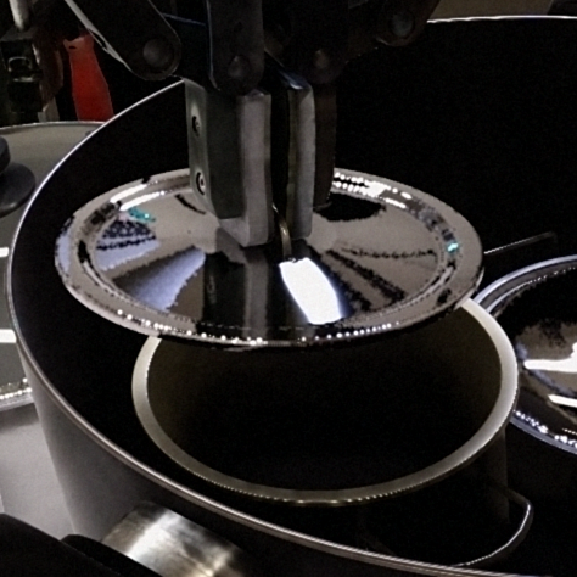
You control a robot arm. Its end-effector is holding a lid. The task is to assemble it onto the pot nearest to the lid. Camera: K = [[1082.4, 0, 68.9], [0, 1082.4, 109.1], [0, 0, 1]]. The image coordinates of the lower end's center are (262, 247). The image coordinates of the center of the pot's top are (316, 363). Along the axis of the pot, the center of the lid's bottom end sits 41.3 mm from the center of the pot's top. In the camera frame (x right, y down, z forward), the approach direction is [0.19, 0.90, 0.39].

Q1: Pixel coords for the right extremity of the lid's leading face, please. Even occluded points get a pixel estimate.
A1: (478, 246)
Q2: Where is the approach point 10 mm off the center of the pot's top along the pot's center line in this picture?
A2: (312, 331)
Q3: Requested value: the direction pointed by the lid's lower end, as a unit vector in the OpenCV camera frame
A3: [0.07, 0.95, 0.30]
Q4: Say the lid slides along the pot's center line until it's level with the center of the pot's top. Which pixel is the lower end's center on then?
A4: (282, 385)
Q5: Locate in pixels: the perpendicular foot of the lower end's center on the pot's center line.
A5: (298, 226)
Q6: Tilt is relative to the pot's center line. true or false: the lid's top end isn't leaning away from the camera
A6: false
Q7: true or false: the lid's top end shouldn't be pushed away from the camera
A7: true
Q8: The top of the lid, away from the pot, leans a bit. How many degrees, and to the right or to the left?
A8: 6.6° to the right
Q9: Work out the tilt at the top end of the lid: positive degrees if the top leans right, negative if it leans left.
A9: +6.6°
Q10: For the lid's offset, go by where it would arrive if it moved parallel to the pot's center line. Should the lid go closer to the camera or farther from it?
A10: Farther
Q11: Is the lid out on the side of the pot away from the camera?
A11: No
